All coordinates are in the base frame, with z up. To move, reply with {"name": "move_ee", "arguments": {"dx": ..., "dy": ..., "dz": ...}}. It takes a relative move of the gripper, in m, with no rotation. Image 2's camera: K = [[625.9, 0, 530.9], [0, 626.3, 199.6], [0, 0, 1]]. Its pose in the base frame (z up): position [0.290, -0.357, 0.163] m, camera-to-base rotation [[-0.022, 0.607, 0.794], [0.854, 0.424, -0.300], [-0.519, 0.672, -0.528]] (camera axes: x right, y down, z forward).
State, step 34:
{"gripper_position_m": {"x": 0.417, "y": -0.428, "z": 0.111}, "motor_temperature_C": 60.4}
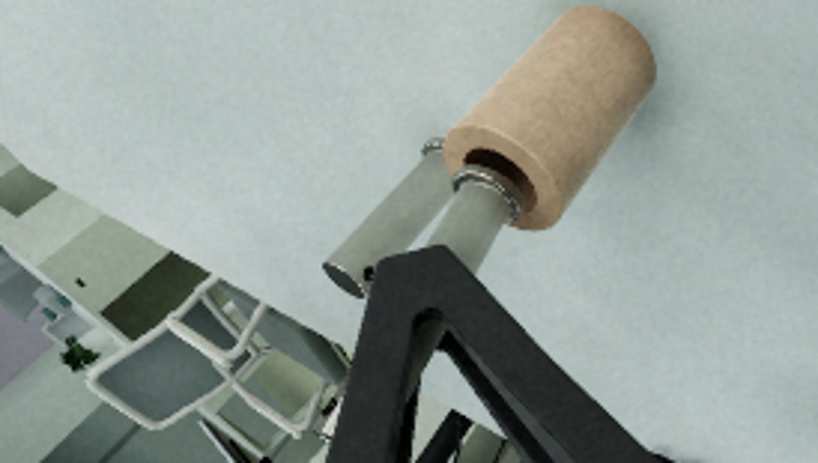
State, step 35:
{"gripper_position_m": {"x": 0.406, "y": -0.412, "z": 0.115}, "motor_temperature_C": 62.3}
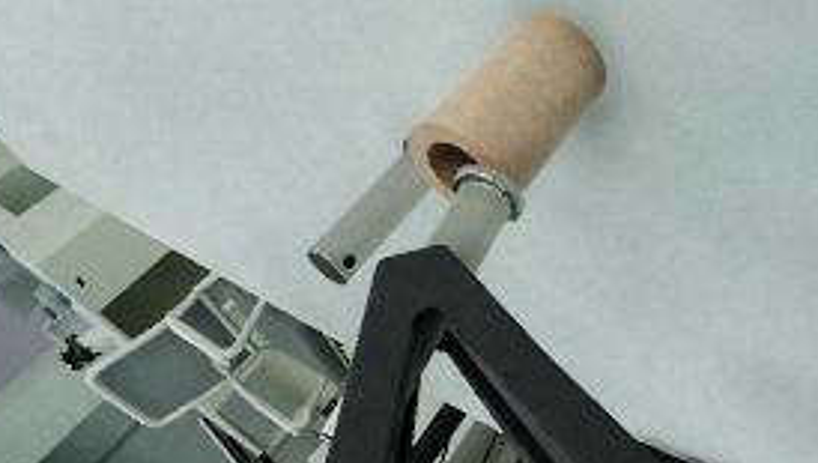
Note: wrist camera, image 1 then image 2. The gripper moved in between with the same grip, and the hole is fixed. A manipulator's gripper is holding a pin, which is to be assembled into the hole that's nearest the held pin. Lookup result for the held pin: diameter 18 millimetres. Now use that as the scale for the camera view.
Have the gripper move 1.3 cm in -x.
{"name": "move_ee", "arguments": {"dx": -0.013, "dy": 0.000, "dz": 0.000}}
